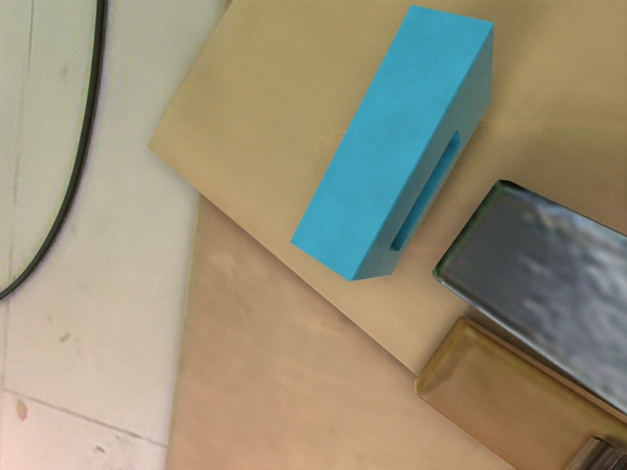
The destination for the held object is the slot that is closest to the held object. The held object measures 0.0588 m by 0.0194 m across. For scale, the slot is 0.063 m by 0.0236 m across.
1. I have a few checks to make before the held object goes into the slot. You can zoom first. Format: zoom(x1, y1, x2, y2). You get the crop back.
zoom(317, 30, 627, 340)
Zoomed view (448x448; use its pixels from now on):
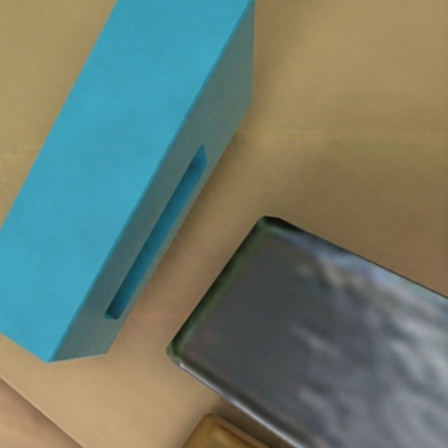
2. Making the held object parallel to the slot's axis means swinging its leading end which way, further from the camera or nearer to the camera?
nearer
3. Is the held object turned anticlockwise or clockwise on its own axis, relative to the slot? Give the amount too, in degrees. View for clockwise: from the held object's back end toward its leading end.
1 degree anticlockwise
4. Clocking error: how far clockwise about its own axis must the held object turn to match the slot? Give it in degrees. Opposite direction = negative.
1
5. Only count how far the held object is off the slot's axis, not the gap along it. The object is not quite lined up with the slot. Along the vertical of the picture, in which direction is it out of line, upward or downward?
Downward
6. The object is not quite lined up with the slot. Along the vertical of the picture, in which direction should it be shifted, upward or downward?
Upward
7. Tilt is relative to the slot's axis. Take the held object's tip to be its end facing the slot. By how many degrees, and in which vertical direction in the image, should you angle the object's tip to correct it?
4° down
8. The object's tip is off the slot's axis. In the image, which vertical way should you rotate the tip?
Down
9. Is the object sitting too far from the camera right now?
Yes
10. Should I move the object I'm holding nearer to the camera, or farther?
I should move it nearer.
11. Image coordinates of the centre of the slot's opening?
(156, 238)
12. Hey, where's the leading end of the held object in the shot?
(214, 288)
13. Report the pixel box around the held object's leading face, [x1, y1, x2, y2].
[162, 212, 266, 353]
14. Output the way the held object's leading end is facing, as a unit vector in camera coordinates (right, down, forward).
[-0.67, -0.54, 0.51]
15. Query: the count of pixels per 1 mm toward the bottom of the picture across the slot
3.0
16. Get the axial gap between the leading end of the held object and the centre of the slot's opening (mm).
22.5
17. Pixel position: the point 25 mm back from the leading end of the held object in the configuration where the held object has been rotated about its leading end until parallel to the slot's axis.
(286, 323)
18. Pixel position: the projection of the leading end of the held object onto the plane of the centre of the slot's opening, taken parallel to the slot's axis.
(157, 259)
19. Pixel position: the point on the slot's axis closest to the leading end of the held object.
(220, 268)
